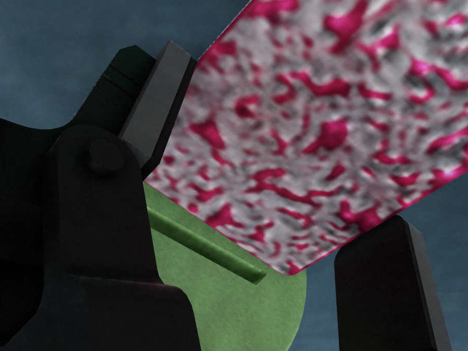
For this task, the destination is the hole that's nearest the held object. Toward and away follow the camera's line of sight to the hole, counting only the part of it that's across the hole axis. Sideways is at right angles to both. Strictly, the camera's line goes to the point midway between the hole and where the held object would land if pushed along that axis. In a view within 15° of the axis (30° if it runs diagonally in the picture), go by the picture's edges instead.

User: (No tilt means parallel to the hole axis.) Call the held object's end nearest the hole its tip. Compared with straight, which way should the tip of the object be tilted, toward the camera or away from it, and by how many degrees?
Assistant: Away from the camera, 13.3°

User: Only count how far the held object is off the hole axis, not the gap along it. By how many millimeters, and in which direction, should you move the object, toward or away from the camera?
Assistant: 12 mm away from the camera
